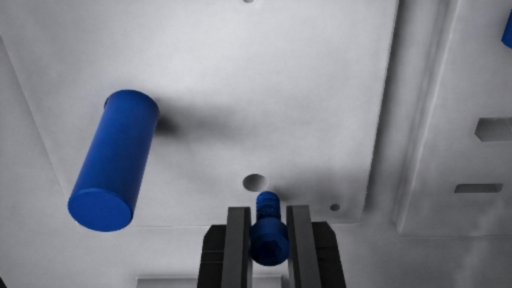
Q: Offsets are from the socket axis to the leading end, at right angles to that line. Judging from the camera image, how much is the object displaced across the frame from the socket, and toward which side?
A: 4.3 mm toward the right
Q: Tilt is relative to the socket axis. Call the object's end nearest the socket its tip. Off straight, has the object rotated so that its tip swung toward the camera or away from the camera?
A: Away from the camera
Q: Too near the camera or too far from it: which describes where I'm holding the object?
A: Too far from it.
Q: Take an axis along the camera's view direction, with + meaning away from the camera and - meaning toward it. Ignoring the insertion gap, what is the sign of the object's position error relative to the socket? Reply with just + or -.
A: +
